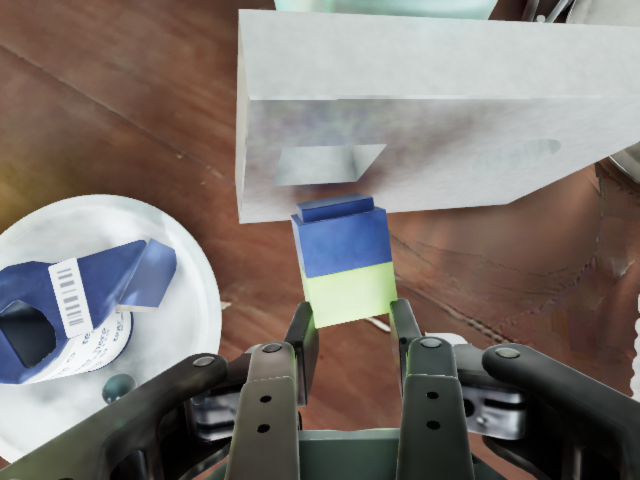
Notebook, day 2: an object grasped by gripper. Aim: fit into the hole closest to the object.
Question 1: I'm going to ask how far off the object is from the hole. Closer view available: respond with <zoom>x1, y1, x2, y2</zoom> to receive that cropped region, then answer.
<zoom>190, 70, 450, 330</zoom>
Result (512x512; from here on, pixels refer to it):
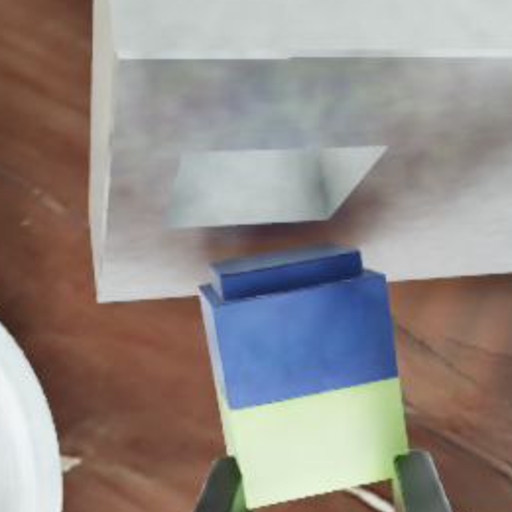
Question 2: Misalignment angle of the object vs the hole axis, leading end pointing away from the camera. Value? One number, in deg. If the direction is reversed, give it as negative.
-22.6
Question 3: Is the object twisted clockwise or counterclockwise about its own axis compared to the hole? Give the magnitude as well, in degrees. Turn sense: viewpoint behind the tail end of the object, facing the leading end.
Counterclockwise, 6.7 deg
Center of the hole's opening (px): (265, 190)
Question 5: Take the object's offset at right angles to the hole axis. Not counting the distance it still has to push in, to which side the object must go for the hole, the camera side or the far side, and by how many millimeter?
To the camera side, 14 mm.
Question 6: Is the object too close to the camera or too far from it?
Too far
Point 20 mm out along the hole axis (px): (280, 298)
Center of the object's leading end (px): (280, 257)
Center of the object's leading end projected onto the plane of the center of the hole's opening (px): (274, 216)
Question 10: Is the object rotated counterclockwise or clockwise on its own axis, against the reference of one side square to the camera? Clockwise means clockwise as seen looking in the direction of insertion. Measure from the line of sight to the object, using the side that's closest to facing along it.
Clockwise
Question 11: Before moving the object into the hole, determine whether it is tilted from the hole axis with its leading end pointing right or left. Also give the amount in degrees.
Left, 0.9 deg
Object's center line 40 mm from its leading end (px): (310, 450)
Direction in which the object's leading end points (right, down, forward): [-0.16, -0.97, -0.20]
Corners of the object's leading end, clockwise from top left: (206, 263), (329, 241), (364, 250), (220, 276)
